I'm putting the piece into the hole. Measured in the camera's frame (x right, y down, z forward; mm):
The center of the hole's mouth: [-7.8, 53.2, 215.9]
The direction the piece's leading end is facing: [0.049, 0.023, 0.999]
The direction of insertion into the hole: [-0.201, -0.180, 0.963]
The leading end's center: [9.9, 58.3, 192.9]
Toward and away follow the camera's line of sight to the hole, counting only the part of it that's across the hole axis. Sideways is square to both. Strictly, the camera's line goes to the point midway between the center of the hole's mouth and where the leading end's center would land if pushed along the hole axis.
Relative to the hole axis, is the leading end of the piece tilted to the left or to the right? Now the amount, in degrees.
8° right
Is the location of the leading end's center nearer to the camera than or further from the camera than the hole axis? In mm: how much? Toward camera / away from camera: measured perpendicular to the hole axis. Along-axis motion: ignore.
5.6 mm further
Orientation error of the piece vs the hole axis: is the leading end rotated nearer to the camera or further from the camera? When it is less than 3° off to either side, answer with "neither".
further
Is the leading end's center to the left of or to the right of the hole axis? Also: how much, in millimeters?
11.4 mm right
